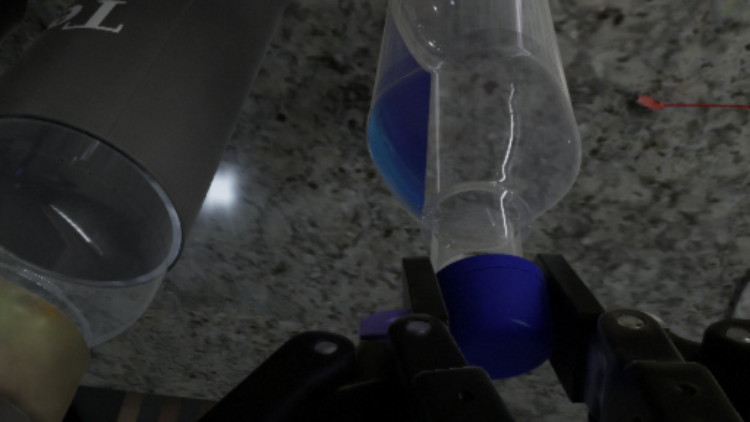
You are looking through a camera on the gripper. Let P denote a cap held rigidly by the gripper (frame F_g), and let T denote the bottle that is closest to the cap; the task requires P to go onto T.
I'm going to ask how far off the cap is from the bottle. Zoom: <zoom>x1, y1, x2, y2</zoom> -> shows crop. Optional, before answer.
<zoom>390, 190, 600, 400</zoom>
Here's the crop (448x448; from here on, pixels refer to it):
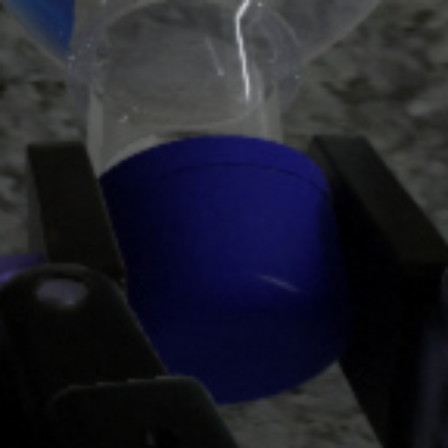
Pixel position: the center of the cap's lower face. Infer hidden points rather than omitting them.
(202, 206)
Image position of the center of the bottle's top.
(185, 189)
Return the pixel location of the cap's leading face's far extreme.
(202, 269)
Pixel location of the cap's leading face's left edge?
(78, 219)
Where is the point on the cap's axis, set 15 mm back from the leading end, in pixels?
(220, 320)
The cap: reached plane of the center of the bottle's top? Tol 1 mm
No
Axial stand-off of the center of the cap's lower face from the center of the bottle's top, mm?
7.2 mm
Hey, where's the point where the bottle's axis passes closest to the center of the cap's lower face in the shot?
(186, 235)
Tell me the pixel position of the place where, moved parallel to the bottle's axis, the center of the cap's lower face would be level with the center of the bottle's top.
(200, 161)
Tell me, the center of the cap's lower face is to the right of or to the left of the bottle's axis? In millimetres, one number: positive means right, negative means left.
2.0
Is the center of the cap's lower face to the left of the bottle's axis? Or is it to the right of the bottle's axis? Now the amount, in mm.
Right, 2.0 mm
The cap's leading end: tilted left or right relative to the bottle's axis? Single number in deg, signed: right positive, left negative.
-6
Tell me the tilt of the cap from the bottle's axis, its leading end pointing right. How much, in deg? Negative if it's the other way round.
-6
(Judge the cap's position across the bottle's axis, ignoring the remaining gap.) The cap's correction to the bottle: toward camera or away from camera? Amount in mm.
Away from camera, 5.3 mm.
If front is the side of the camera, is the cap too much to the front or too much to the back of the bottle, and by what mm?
Too much to the front, 5.3 mm.
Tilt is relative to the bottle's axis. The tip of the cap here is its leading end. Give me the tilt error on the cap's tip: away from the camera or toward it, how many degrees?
Toward the camera, 7°
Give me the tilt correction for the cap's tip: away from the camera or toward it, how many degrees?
Away from the camera, 7°
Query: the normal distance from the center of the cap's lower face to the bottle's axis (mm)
5.7 mm
